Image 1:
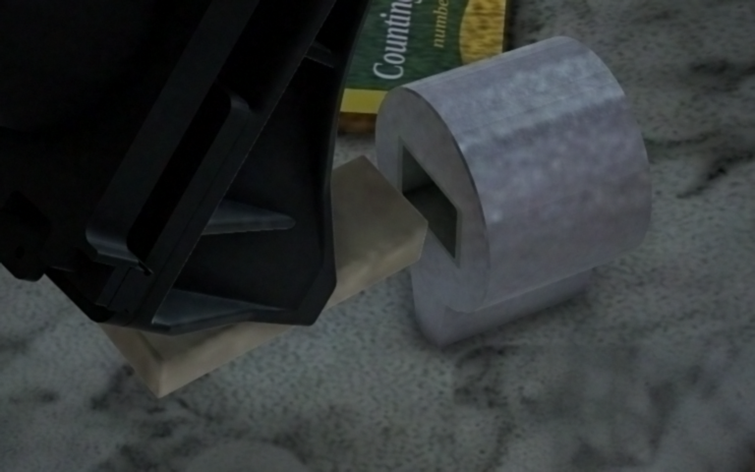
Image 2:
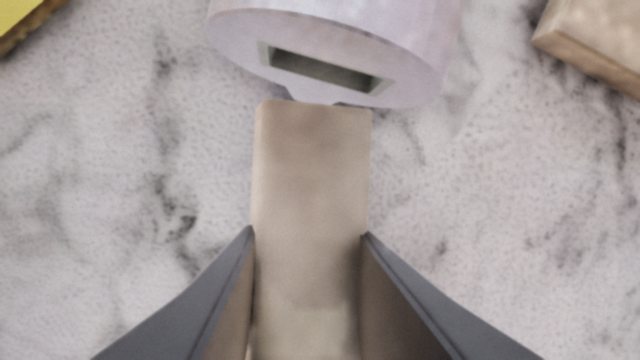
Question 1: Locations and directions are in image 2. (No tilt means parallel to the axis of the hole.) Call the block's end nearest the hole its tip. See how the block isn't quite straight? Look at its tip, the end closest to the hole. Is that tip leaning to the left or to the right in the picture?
Left
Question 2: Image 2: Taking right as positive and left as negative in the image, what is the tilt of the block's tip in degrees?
-11.6°
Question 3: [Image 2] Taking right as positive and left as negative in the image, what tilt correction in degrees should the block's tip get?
11.6°
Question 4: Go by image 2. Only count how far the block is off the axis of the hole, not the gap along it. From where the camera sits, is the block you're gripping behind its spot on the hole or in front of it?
In front
